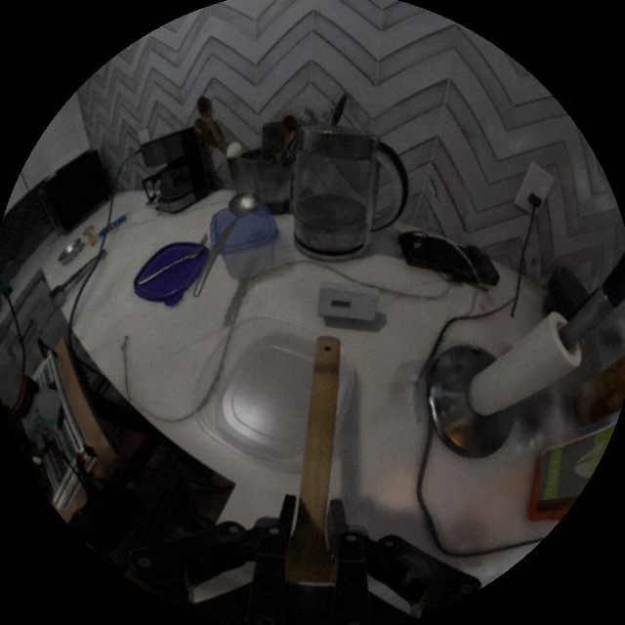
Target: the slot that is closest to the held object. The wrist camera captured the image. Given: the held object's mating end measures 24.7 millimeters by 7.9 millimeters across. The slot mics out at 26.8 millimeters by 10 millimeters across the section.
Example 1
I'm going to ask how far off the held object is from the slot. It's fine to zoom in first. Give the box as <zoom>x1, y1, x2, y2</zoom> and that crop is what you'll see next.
<zoom>240, 250, 400, 410</zoom>
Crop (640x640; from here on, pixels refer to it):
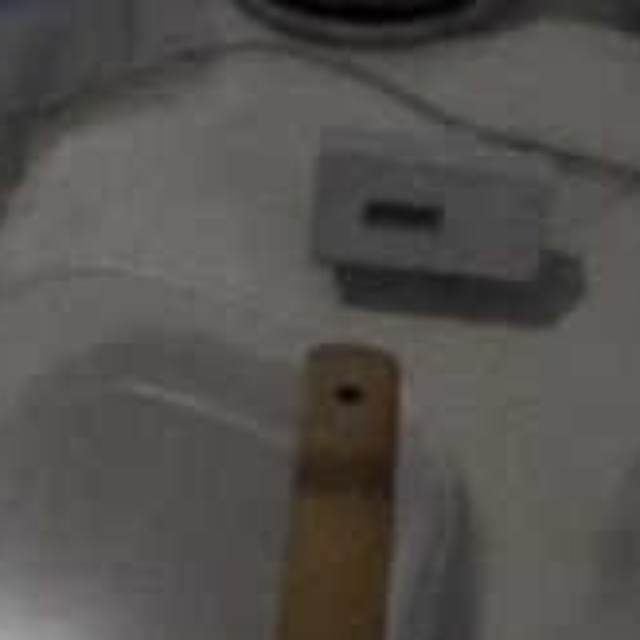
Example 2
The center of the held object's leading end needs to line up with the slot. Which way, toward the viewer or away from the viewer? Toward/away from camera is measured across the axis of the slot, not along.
Toward
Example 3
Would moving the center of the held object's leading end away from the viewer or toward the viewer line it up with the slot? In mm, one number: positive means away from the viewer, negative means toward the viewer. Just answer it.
-5
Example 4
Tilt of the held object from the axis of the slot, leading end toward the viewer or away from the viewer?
Toward
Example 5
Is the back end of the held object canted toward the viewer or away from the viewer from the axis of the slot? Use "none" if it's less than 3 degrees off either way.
Away
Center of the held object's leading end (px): x=353, y=351
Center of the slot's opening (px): x=403, y=218
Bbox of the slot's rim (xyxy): [362, 199, 444, 235]
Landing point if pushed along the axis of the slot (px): x=362, y=230
